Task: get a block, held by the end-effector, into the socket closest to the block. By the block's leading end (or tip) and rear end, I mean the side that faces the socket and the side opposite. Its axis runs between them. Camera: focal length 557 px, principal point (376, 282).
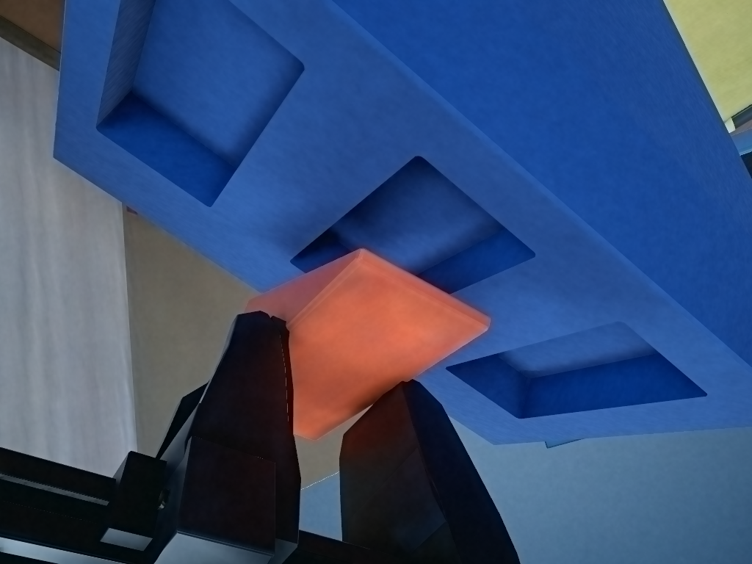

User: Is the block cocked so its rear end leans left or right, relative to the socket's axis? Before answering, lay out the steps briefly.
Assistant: Leading end at (352, 305)
20 mm back along its center line: (323, 397)
If it were straight, that would be at (312, 388)
The difference has a component of 12.6 px right
At about 5.09 px/mm, that's 12.6 / 5.09 = 2.5 mm
Its rear end leans asin(2.5 / 20) = 7° that way, so its leading end points left
Final answer: Right

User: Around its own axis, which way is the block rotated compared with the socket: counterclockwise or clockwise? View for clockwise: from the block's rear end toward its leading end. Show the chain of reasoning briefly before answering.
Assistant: Across its leading end, its midline runs from (292, 277) to (407, 331)
Matched to the socket, that would run from (291, 277) to (409, 331)
So it's rolled about 2° clockwise
Final answer: Clockwise

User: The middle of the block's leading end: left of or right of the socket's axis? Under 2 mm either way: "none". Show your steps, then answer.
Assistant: Leading end at (352, 305), socket at (394, 258)
Gap along the axis ≈ 15.0 mm
Pushed straight in, it lands at (378, 252)
Its miss has a component of 17.5 px left
Scale that way ≈ 4.45 px/mm
Offset = 17.5 / 4.45 = 3.9 mm
Final answer: Left

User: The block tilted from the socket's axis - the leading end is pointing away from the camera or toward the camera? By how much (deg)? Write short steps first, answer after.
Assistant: If it were straight, the block would be seen about 63° from end-on
It's seen about 73° from end-on
Its rear end leans 73 - 63 = 10° away from the camera, so its leading end points toward the camera
Final answer: Toward, 10°

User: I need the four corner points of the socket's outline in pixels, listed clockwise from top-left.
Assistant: (288, 261), (417, 154), (540, 254), (380, 324)

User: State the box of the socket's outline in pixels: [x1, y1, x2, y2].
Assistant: [288, 154, 540, 324]

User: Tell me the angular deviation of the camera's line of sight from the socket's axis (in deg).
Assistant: 57°

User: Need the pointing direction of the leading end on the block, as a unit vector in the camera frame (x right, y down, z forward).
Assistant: [0.28, -0.89, 0.35]
